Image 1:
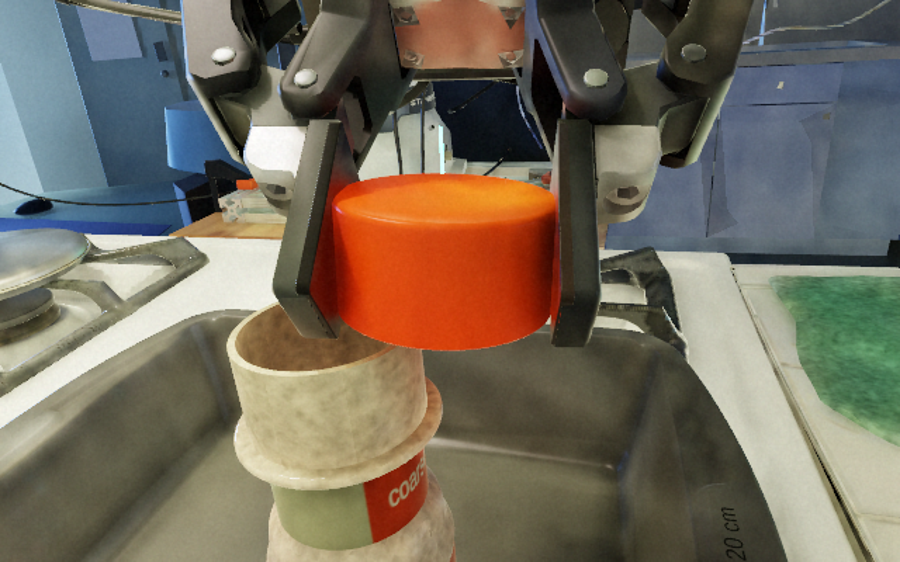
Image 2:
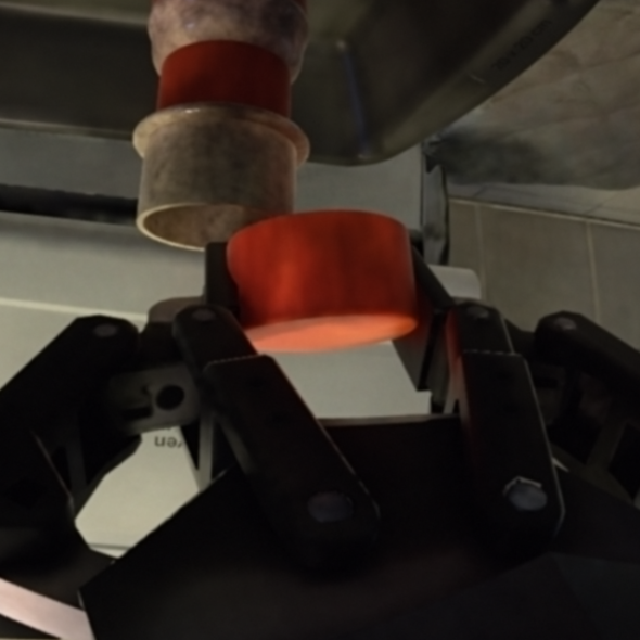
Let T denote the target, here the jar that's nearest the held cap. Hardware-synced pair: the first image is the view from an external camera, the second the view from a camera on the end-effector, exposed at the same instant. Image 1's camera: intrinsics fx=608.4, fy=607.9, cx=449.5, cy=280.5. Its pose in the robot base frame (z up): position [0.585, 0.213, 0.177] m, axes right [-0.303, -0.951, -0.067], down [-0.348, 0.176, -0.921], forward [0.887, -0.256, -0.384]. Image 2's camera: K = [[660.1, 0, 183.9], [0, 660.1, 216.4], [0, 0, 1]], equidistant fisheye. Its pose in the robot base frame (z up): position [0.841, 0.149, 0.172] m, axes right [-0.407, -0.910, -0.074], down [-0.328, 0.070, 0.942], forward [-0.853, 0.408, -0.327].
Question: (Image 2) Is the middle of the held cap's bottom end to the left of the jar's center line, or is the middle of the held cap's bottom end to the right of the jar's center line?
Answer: right
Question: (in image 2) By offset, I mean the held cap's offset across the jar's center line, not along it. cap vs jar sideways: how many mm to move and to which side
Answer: 24.8 mm, left
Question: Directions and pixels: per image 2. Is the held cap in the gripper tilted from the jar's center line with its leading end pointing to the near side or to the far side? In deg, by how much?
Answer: far side, 1.6°
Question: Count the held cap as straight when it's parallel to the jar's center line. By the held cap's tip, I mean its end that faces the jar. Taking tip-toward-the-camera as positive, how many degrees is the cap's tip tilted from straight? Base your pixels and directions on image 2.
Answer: -1.6 degrees
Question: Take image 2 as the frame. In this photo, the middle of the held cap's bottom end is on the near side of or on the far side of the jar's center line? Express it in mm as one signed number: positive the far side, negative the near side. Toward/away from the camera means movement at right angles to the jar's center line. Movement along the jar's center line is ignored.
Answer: -1.7
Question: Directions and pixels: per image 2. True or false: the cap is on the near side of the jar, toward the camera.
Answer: True
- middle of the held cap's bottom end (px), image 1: (444, 302)
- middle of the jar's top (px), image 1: (324, 324)
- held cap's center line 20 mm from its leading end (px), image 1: (446, 206)
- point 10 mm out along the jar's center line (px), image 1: (317, 279)
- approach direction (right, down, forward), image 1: [0.07, 0.92, 0.38]
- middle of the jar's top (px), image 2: (215, 231)
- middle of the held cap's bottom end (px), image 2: (317, 243)
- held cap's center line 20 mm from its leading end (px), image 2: (324, 325)
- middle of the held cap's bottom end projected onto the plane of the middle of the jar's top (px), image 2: (317, 232)
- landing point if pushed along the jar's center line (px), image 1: (445, 313)
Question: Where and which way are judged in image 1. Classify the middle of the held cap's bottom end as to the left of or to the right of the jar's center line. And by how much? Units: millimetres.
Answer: right, 24.8 mm
